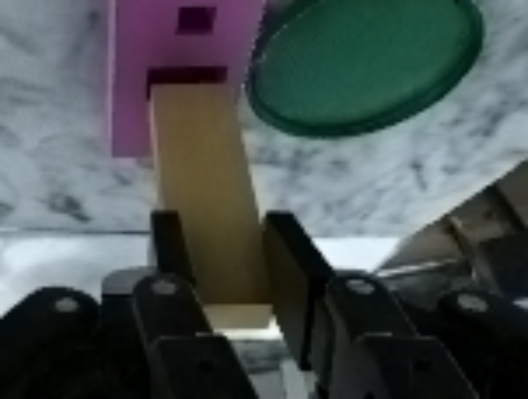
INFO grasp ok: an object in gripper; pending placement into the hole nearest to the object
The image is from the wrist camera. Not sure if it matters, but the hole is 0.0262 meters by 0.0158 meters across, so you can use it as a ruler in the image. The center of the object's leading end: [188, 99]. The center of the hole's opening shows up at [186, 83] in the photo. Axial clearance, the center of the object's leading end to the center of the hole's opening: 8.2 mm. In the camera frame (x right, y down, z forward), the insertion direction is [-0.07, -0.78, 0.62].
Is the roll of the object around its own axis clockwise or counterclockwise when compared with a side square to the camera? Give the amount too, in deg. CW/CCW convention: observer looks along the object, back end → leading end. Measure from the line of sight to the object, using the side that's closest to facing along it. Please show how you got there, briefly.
Across its leading end, its midline runs from [149, 100] to [227, 97]
Square to the camera, that would run from [150, 105] to [228, 92]
So it's rolled about 11° clockwise
So: Clockwise, 11°
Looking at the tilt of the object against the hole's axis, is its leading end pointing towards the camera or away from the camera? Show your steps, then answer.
Leading end at [188, 99]
50 mm back along its center line: [210, 233]
If it were straight, that would be at [213, 238]
The difference has a component of 5.1 px towards the camera
At about 1.72 px/mm, that's 5.1 / 1.72 = 3.0 mm
Its back end leans asin(3.0 / 50) = 3° that way, so its leading end points away from the camera
So: Away
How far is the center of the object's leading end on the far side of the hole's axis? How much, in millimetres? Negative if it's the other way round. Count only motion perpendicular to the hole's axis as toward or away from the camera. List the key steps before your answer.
Leading end at [188, 99], hole at [186, 83]
Gap along the axis ≈ 8.2 mm
Pushed straight in, it lands at [185, 79]
Its miss has a component of 3.3 px towards the camera
Scale that way ≈ 1.98 px/mm
Offset = 3.3 / 1.98 = 1.7 mm
So: -1.7
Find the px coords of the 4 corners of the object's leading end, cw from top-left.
[150, 83], [230, 81], [224, 113], [148, 115]
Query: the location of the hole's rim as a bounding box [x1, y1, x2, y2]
[145, 65, 228, 99]
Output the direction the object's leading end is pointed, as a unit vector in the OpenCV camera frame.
[-0.04, -0.75, 0.66]
